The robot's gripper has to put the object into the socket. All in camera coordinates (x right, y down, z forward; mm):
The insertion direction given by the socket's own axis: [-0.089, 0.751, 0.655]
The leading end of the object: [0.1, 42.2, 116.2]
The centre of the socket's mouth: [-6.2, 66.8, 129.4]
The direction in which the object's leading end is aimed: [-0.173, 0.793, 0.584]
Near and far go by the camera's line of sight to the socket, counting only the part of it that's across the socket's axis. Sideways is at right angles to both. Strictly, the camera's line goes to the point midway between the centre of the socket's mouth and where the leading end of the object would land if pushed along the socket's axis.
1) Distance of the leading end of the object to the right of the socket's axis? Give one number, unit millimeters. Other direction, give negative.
3.0
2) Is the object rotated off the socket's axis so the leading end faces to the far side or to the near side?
Near side
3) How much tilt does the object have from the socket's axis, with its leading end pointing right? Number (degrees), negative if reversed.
-4
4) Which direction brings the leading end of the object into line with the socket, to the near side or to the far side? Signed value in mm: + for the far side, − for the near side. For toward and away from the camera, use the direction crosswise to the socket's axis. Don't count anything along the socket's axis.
-6.7
